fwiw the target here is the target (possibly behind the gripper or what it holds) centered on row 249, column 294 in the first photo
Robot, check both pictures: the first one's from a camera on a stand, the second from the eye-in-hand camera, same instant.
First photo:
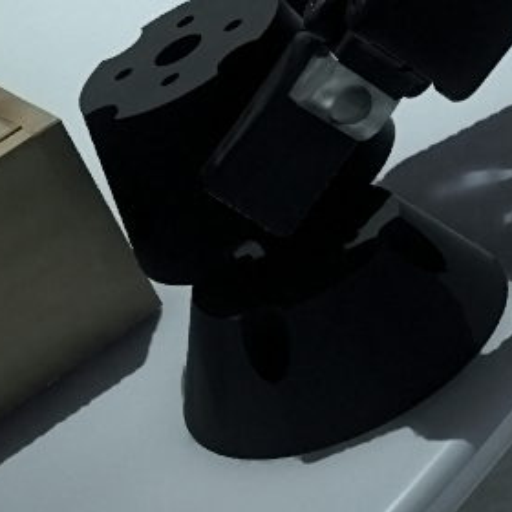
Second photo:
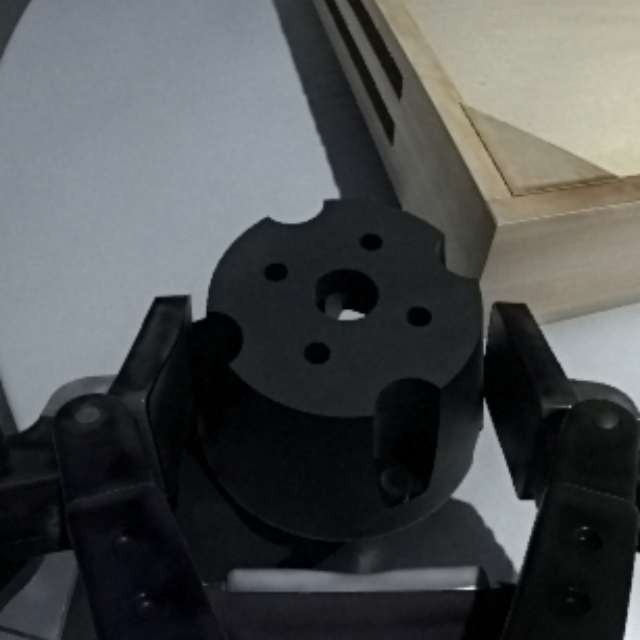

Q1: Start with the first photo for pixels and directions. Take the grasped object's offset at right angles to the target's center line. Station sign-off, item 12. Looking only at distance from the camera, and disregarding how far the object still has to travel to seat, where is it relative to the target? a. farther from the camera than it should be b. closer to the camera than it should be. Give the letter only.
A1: a

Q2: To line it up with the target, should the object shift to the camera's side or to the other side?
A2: the camera's side

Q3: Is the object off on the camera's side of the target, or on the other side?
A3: the other side

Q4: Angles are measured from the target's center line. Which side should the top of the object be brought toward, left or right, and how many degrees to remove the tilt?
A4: Right, 4°

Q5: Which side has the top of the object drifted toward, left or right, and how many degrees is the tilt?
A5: Left, 4°

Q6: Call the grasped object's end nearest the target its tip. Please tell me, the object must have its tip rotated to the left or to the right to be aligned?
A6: To the left.
